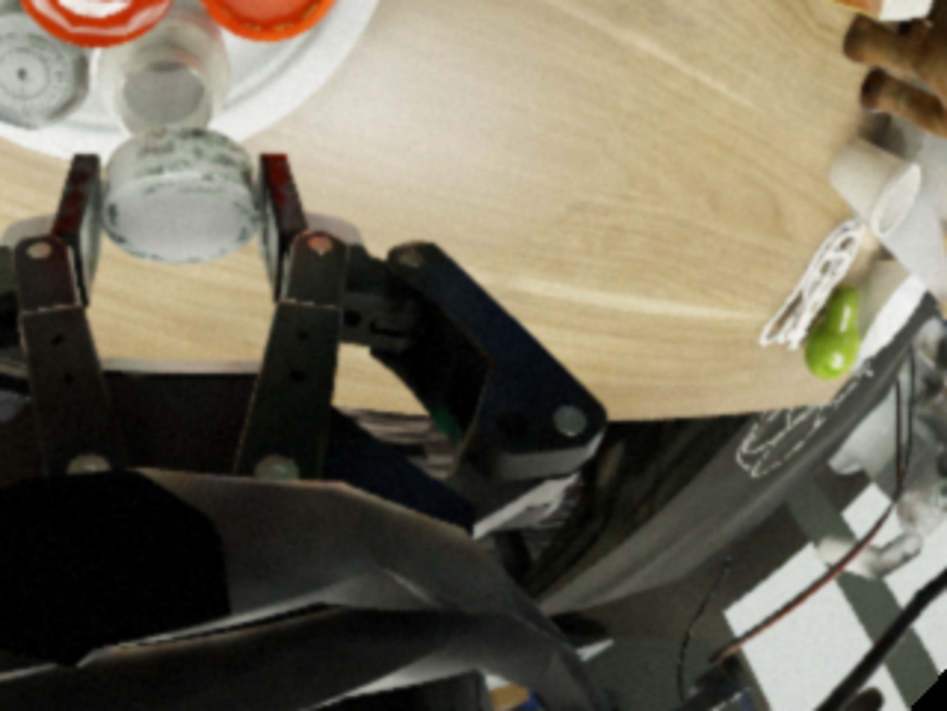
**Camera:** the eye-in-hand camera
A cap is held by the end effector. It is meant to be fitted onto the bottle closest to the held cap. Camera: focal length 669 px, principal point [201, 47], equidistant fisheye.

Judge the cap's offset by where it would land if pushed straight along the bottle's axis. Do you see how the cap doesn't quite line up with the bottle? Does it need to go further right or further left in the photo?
It needs to go further left.
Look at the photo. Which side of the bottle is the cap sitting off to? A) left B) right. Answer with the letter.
B
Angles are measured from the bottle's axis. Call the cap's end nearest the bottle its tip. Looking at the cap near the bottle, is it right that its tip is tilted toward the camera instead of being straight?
Yes
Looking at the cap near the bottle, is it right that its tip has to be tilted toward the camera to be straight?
No
